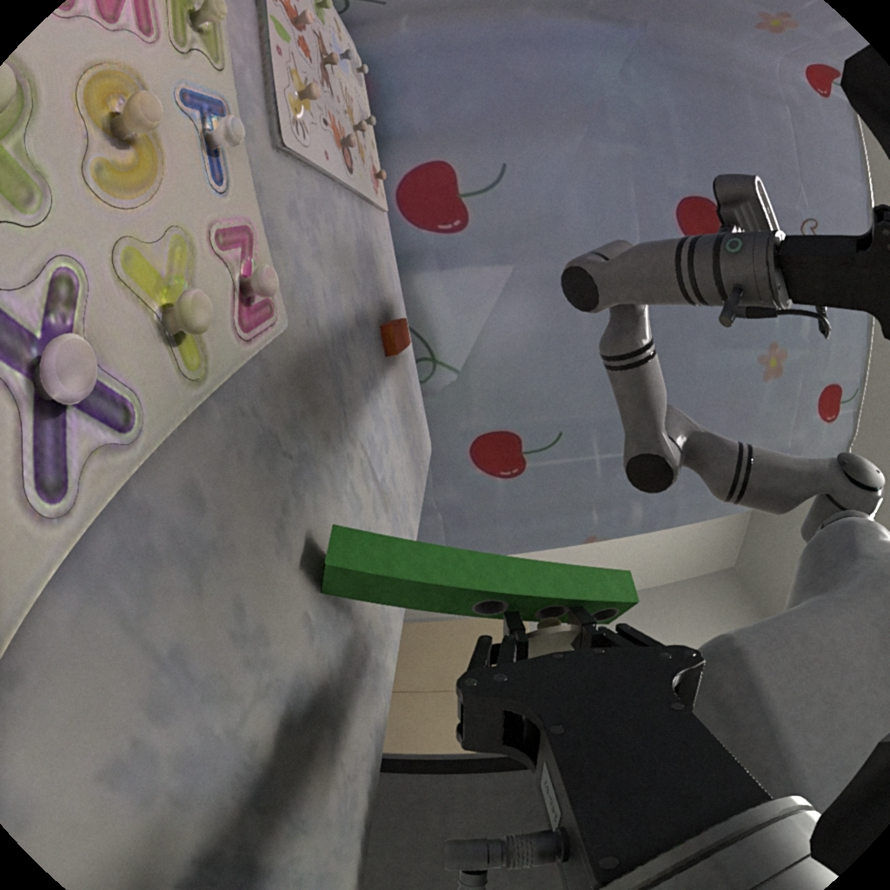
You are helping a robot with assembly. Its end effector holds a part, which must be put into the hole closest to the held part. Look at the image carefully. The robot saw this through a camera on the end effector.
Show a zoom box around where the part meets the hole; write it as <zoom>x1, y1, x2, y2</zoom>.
<zoom>520, 570, 620, 670</zoom>
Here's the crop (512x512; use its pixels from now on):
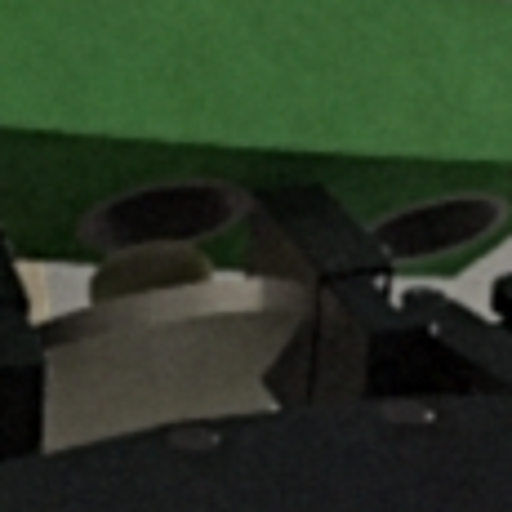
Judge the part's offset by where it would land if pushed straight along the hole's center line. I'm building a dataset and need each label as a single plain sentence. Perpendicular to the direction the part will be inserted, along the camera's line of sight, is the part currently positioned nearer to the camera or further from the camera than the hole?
It is positioned further from the camera.
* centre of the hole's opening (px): (163, 217)
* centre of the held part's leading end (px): (145, 252)
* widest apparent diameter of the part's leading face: 108 px
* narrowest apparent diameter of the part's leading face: 39 px
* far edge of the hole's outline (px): (167, 245)
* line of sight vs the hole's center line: 67°
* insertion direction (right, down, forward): [-0.01, -0.67, 0.74]
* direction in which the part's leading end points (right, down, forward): [-0.01, -0.67, 0.74]
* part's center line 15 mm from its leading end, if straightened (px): (166, 390)
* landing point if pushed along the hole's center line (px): (142, 229)
